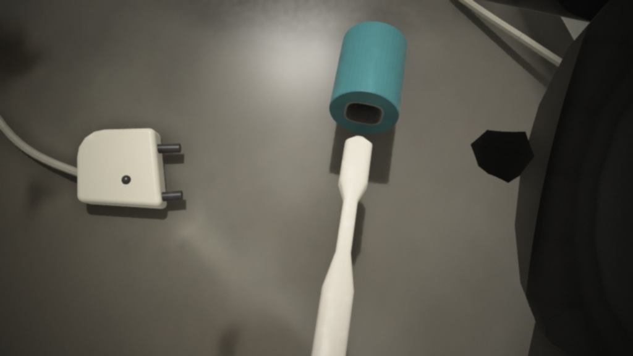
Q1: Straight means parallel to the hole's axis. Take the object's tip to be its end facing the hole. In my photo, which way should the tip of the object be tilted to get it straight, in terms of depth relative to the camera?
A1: Toward the camera
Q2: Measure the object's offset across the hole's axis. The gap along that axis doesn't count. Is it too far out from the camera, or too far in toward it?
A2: Too far out from the camera, 5 mm.
